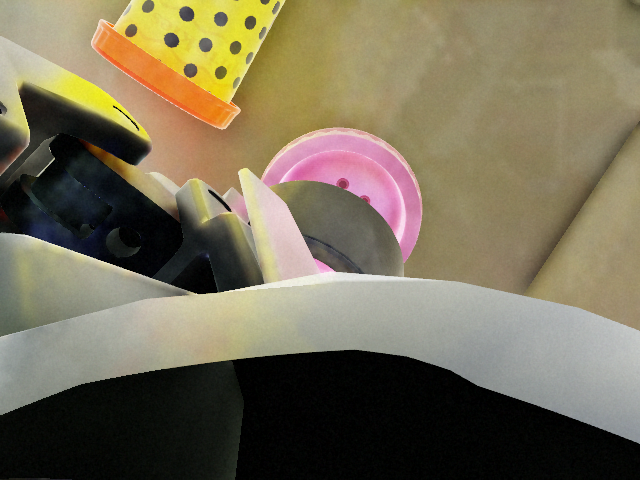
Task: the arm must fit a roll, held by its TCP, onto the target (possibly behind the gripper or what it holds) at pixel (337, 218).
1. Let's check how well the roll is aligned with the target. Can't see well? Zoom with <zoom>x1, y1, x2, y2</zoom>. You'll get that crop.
<zoom>150, 20, 510, 380</zoom>
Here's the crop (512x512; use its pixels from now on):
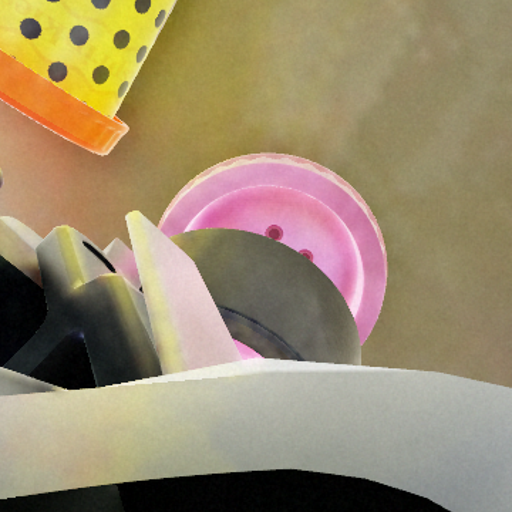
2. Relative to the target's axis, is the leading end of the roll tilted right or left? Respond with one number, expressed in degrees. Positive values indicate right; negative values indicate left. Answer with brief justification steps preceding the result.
Leading end at (232, 345)
10 mm back along its center line: (217, 374)
If it were straight, that would be at (228, 365)
The difference has a component of 9.3 px left
At about 5.95 px/mm, that's 9.3 / 5.95 = 1.6 mm
Its tail end leans asin(1.6 / 10) = 9° that way, so its leading end points right
So: +9
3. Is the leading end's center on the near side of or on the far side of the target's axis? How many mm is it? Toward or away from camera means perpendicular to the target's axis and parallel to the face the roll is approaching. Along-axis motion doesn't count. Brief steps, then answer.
Leading end at (232, 345), target at (266, 282)
Gap along the axis ≈ 33.0 mm
Pushed straight on, it lands at (243, 292)
Its miss has a component of 13.7 px to the far side
Scale that way ≈ 4.57 px/mm
Offset = 13.7 / 4.57 = 3.0 mm
So: Far side, 3.0 mm
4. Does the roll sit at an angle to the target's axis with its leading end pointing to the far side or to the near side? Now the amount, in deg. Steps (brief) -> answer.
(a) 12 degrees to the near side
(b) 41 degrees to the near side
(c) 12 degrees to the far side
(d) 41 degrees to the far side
Leading end at (232, 345)
10 mm back along its center line: (217, 374)
If it were straight, that would be at (228, 365)
The difference has a component of 11.7 px to the far side
At about 5.54 px/mm, that's 11.7 / 5.54 = 2.1 mm
Its tail end leans asin(2.1 / 10) = 12° that way, so its leading end points to the near side
So: a
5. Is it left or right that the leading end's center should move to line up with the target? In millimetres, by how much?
Right, 4.5 mm
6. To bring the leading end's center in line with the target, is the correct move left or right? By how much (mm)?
Right, 4.5 mm
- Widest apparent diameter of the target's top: 237 px
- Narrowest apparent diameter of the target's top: 227 px
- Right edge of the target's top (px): (384, 301)
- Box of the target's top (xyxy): [149, 164, 384, 392]
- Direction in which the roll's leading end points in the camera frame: [0.24, -0.47, 0.85]
